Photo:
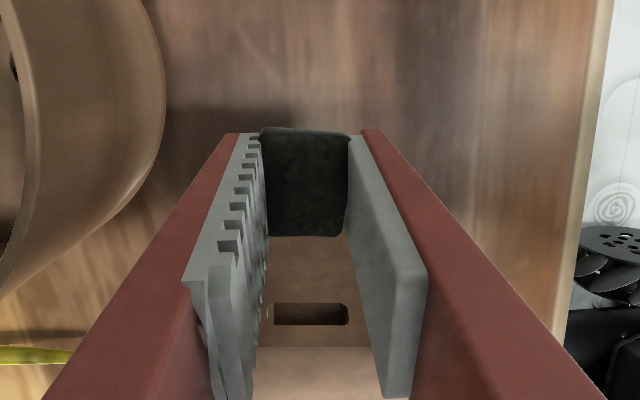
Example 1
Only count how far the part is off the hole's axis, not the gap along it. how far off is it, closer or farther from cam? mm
farther, 4.2 mm

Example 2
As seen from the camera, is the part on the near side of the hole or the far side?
far

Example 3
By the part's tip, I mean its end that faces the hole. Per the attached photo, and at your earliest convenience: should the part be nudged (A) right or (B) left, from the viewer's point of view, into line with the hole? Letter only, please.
A
